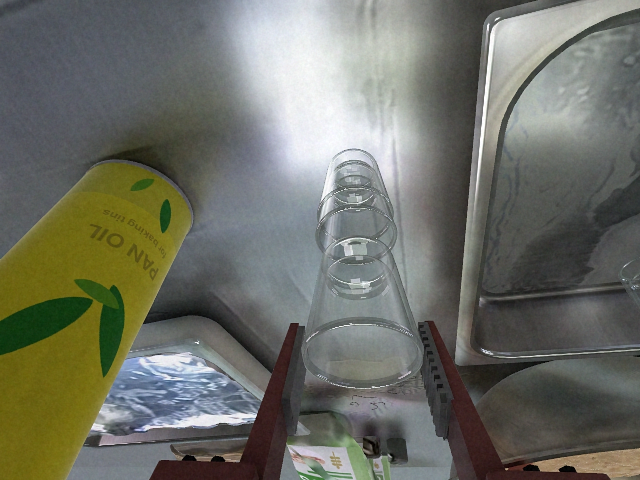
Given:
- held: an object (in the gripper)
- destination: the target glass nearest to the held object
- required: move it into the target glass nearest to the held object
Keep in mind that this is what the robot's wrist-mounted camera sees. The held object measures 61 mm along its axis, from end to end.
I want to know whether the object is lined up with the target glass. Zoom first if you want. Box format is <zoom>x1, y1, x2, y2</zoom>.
<zoom>240, 100, 500, 360</zoom>
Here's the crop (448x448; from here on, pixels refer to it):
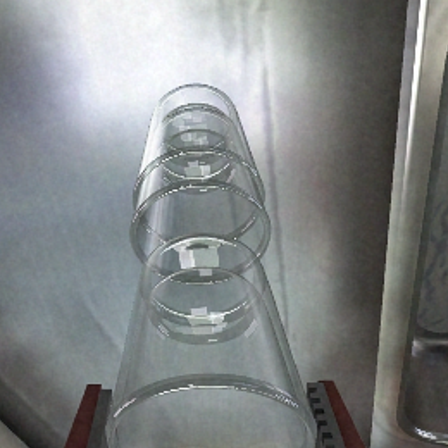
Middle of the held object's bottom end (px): [201, 278]
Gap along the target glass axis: 26.5 mm
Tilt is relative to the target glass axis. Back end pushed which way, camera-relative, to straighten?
Away from the camera.
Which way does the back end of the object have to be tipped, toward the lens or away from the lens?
Away from the lens
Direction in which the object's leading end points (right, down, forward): [0.05, -0.64, 0.77]
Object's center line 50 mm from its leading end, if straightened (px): [208, 419]
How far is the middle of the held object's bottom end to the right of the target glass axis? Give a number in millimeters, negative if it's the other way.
0.0
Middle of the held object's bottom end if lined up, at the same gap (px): [202, 294]
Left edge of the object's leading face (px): [140, 281]
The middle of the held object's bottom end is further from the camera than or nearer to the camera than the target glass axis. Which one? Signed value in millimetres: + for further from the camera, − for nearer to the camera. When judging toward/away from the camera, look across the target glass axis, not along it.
-7.9
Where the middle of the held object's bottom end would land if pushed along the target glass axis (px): [198, 223]
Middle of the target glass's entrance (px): [199, 239]
